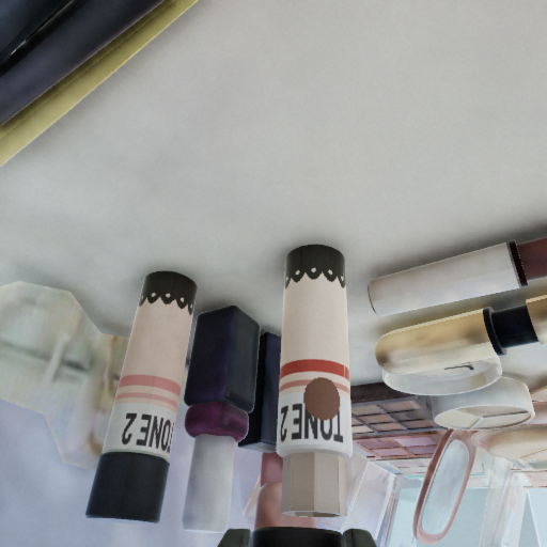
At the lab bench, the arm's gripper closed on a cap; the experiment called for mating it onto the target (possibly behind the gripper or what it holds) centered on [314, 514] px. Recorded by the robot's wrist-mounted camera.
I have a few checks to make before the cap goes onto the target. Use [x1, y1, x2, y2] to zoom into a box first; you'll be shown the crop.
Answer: [210, 347, 410, 547]
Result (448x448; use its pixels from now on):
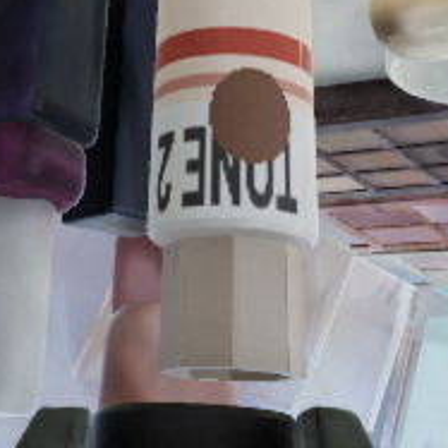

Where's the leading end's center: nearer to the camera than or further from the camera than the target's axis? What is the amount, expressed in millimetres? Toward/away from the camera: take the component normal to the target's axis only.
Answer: Unclear from this view: somewhere between 11 mm nearer and 0 mm. A closer look or another angle would help.

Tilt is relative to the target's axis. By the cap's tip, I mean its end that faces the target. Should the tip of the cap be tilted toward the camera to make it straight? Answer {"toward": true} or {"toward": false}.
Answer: {"toward": true}

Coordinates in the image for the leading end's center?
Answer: (195, 413)

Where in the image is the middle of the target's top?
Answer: (232, 375)

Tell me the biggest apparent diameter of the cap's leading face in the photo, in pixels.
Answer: 206 px

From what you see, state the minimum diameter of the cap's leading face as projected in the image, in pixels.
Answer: 21 px

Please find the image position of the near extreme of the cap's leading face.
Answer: (194, 402)

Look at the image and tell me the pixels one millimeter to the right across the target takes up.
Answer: 9.7

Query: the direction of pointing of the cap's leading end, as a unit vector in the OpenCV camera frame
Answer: [0.04, -0.82, 0.57]

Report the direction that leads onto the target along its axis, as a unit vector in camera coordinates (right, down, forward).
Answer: [0.05, -0.84, 0.54]

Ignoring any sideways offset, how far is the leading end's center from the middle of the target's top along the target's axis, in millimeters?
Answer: 4 mm

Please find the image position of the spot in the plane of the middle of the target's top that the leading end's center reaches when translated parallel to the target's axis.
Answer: (196, 366)
